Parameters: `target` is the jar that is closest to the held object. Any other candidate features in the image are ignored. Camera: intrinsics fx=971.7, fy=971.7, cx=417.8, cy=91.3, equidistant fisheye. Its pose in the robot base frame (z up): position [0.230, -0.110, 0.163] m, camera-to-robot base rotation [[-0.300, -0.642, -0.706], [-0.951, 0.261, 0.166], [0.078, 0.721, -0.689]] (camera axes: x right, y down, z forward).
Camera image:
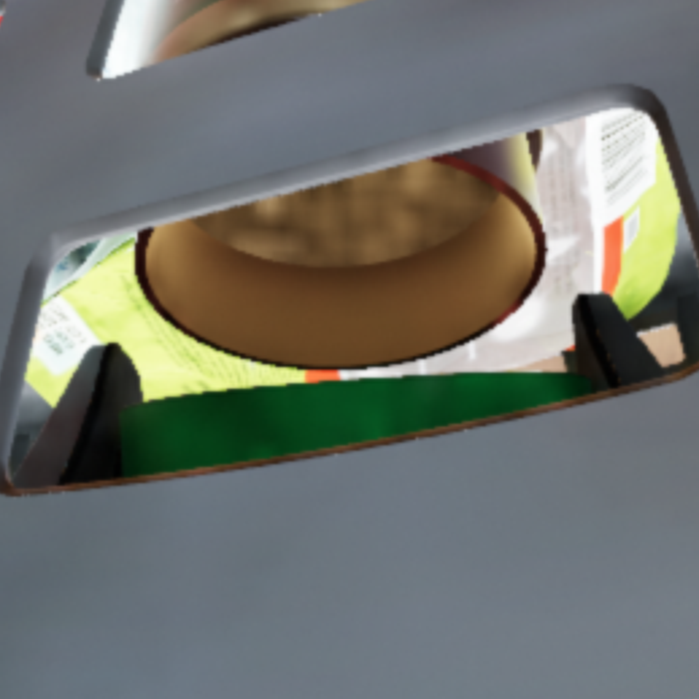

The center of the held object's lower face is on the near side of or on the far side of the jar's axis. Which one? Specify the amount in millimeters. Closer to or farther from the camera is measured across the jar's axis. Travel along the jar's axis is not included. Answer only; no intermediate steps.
9 mm to the far side
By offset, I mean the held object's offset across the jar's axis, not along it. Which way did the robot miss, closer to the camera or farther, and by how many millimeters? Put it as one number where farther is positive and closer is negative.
+9 mm
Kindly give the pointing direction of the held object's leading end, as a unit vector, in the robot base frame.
[0.33, -0.09, -0.94]
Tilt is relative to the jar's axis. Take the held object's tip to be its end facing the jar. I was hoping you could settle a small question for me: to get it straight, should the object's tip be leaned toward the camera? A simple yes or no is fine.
No
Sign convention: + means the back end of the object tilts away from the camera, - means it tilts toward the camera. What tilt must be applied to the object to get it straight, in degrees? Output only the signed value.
-20
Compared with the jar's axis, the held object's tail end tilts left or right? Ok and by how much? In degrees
2° right
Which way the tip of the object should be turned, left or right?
It should be turned to the right.
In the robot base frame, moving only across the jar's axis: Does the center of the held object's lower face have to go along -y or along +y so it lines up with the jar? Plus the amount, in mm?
2 mm -y
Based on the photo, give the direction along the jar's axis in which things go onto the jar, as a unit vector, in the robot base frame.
[0.00, 0.00, -1.00]
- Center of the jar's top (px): (341, 277)
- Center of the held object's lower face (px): (355, 406)
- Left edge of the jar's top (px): (136, 281)
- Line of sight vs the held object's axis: 85°
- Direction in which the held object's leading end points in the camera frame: [-0.09, -0.91, 0.40]
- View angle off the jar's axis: 57°
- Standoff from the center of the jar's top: 16 mm
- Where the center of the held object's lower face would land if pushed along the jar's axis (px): (351, 309)
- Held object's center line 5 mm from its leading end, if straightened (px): (357, 438)
